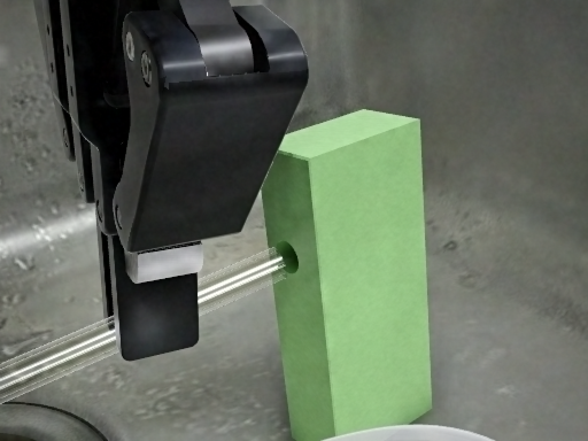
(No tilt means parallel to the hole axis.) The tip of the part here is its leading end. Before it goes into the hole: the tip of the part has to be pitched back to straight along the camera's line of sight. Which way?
Away from the lens
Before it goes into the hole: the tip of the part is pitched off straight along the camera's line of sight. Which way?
Toward the lens
